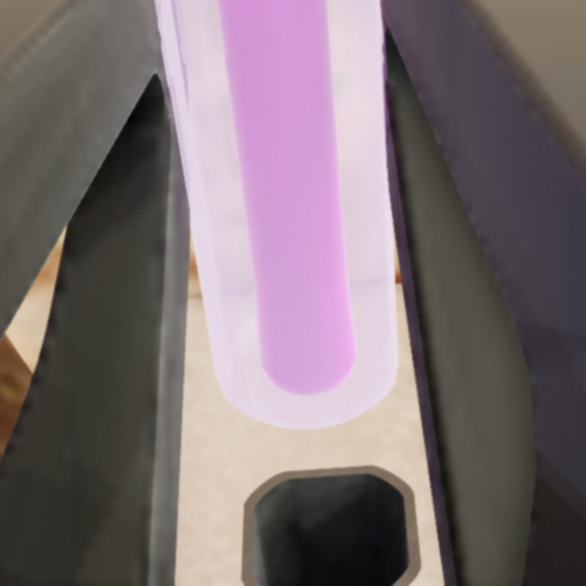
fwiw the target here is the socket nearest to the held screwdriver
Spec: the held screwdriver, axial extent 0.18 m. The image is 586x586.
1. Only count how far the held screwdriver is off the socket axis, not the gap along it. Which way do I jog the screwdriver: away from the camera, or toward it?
away
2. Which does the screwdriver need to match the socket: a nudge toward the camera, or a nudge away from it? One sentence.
It needs a nudge away from the camera.
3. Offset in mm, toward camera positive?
4.9 mm
